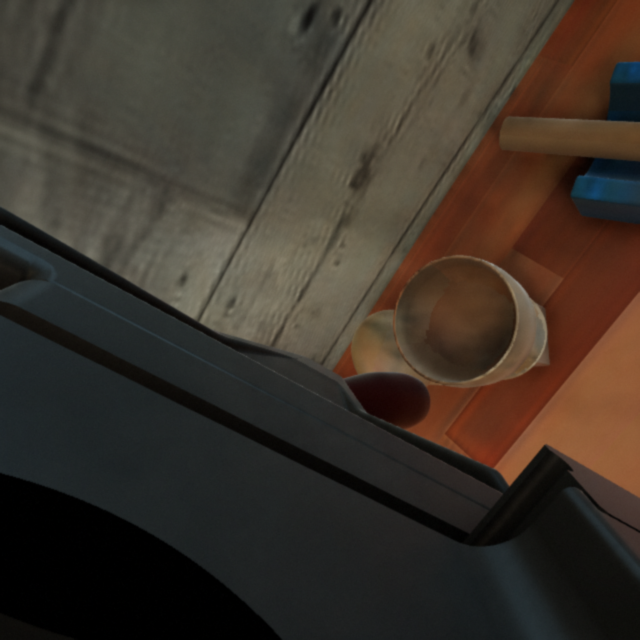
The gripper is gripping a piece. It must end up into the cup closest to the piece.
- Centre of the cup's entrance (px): [450, 319]
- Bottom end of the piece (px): [408, 400]
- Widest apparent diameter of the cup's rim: 125 px
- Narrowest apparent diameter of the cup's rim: 118 px
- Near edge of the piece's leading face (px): [431, 405]
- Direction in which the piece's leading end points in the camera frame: [0.61, 0.12, 0.79]
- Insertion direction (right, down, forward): [0.59, 0.11, 0.80]
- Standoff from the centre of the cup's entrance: 13.8 mm
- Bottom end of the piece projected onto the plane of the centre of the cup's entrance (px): [425, 400]
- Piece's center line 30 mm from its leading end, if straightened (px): [362, 402]
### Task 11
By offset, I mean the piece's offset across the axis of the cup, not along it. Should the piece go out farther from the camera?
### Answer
No
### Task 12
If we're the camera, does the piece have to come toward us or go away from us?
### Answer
toward us
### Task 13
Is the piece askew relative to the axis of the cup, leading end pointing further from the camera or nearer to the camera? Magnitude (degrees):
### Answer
Nearer, 1°
